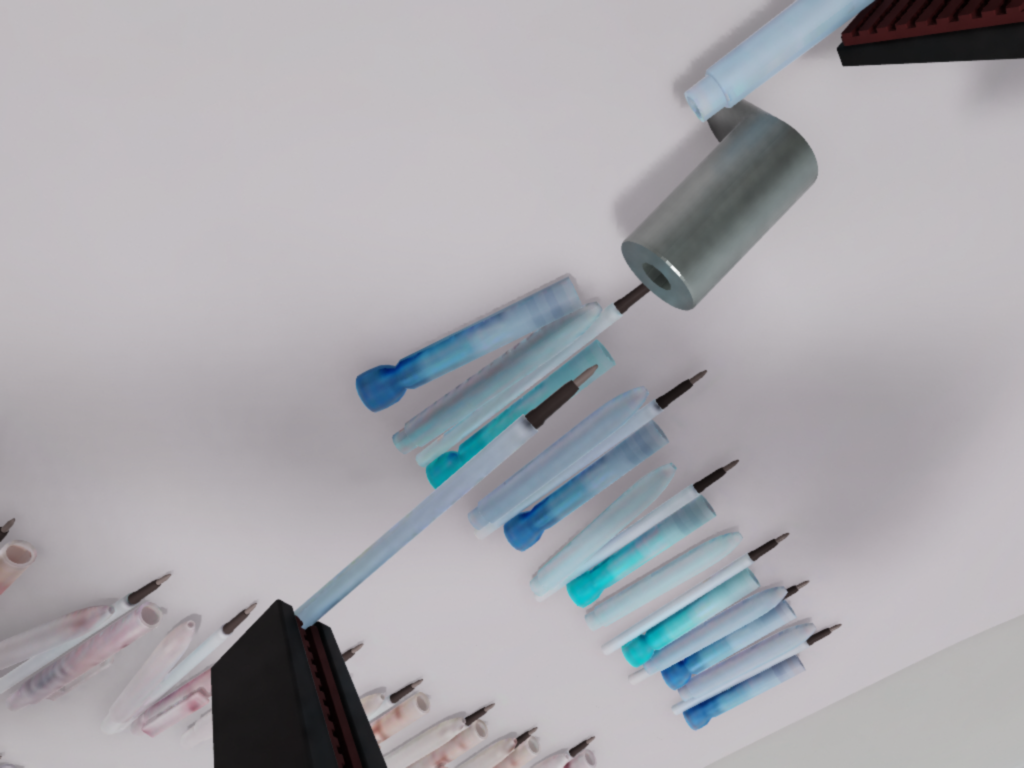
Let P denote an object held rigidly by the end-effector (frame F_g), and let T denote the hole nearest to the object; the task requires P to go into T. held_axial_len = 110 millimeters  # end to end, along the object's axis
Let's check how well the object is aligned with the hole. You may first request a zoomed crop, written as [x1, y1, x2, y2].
[490, 250, 770, 530]
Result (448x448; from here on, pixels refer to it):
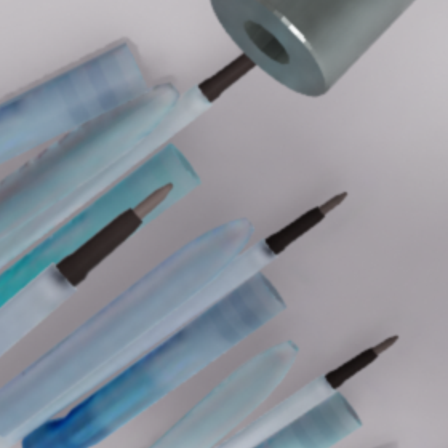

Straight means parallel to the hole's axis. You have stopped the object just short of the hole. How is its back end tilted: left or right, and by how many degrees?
Left, 5°

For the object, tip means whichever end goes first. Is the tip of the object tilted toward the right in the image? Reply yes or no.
yes

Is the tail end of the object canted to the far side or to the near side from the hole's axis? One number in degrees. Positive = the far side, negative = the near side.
7

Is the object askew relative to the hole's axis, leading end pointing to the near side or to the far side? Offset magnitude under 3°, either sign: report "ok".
Near side

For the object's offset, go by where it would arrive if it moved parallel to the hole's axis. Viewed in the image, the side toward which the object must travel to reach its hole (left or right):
Left

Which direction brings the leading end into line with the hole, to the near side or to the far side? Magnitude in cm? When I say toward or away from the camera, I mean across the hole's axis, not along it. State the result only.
0.03 cm to the far side

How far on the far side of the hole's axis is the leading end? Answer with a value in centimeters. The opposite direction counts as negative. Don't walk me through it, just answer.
-0.03

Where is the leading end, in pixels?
[172, 183]

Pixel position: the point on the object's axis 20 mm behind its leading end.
[70, 271]

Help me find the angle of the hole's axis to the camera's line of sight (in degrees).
72

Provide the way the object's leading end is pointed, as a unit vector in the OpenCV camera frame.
[0.75, -0.65, -0.07]

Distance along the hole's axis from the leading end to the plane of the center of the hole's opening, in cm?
2.51 cm

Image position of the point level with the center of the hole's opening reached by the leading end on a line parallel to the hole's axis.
[289, 63]

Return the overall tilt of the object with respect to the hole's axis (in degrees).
9
